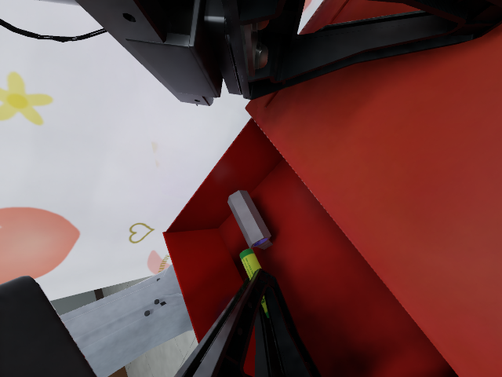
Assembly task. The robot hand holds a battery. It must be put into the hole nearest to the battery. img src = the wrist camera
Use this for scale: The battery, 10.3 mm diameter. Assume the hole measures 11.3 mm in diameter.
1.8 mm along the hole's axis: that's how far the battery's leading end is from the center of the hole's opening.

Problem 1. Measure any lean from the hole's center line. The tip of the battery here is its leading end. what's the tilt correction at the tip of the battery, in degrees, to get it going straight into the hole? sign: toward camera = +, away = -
+7°
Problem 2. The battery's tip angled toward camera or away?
away
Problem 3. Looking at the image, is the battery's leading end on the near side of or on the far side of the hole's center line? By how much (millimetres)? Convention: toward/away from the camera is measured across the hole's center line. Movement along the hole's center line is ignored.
Hard to tell from this view: probably between 14.0 mm to the near side and 1.0 mm to the far side. A closer look or another angle would help.
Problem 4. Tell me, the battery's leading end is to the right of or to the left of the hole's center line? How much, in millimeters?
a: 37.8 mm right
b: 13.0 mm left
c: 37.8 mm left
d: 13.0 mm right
b
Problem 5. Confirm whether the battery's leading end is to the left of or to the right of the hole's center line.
Left
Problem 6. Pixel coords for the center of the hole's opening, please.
(260, 242)
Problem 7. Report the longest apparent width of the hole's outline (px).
15
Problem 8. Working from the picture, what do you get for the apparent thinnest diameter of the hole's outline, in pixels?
3
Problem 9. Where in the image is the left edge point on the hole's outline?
(253, 245)
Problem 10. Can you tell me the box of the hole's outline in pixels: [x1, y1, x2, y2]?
[254, 238, 267, 245]
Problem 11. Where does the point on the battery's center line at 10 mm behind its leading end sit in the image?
(251, 263)
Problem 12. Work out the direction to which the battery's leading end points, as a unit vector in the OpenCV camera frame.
[-0.43, -0.72, 0.54]
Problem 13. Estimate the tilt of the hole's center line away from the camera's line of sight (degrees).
78
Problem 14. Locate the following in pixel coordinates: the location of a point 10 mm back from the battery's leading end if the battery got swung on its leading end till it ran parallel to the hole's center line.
(251, 263)
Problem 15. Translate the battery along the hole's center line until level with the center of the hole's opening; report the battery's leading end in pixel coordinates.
(244, 248)
